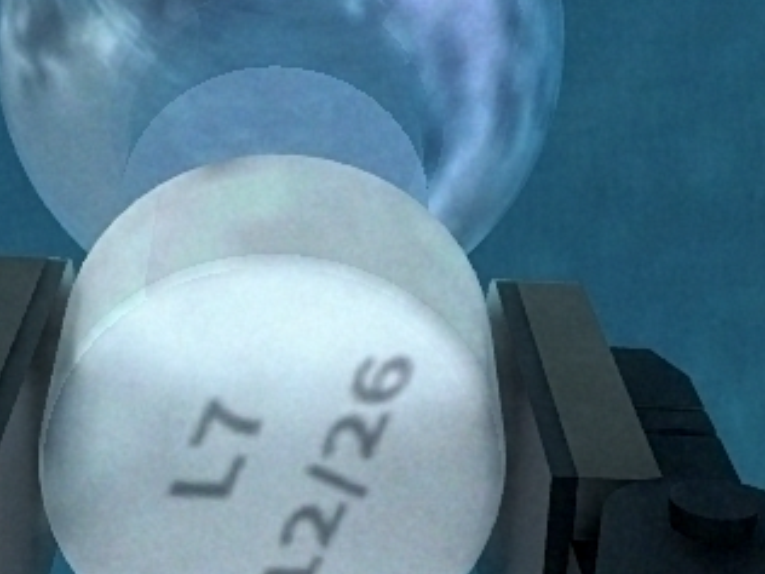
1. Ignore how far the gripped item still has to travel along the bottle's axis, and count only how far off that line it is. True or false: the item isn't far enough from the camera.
False
